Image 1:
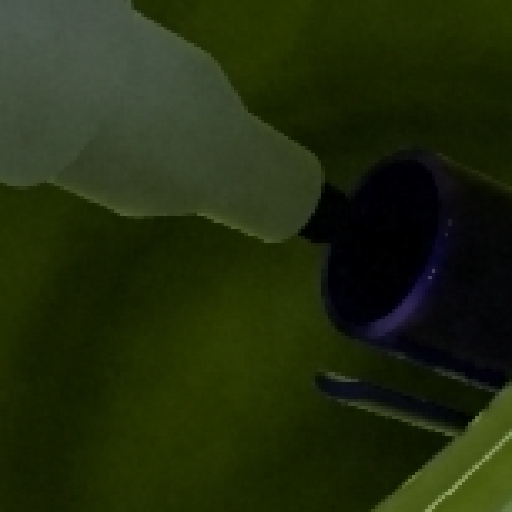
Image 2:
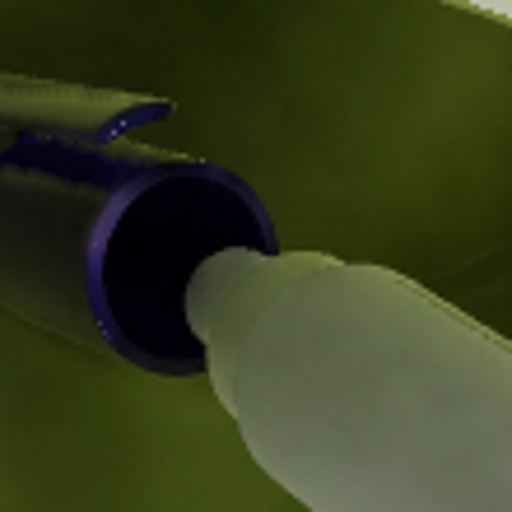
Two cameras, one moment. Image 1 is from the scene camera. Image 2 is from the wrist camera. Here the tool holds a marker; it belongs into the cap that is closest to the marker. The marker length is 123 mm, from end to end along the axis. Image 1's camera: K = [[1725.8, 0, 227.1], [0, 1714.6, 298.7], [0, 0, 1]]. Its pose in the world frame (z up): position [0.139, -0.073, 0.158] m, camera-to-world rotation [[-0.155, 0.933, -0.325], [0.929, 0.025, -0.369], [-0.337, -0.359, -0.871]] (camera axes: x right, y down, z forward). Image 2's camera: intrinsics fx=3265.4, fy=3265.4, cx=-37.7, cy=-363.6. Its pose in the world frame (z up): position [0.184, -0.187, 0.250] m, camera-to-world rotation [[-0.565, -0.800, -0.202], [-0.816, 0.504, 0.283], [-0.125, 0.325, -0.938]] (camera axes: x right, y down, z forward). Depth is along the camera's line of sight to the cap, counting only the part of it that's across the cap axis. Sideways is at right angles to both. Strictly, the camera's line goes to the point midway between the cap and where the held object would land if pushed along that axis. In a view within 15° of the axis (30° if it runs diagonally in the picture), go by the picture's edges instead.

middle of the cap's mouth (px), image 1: (381, 241)
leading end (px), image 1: (357, 232)
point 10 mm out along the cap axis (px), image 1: (274, 197)
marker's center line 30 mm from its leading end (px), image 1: (38, 69)
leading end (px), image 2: (198, 273)
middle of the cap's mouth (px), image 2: (186, 268)
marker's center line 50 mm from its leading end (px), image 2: (488, 486)
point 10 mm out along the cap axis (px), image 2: (249, 289)
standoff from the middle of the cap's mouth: 0.24 cm
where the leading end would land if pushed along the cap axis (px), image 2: (184, 268)
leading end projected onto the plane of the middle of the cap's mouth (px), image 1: (382, 242)

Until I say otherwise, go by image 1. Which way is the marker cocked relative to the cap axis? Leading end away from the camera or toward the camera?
away

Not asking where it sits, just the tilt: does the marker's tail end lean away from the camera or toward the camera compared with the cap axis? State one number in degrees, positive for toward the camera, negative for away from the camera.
8

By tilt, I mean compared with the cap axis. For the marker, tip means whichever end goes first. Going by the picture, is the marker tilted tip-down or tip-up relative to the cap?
tip-down

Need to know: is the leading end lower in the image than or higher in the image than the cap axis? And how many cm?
0.00 cm

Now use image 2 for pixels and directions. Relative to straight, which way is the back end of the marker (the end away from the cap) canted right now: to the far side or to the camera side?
Camera side

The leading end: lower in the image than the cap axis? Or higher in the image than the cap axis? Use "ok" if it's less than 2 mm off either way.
ok

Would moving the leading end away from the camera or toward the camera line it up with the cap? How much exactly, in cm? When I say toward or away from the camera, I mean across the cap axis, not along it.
away, 0.02 cm
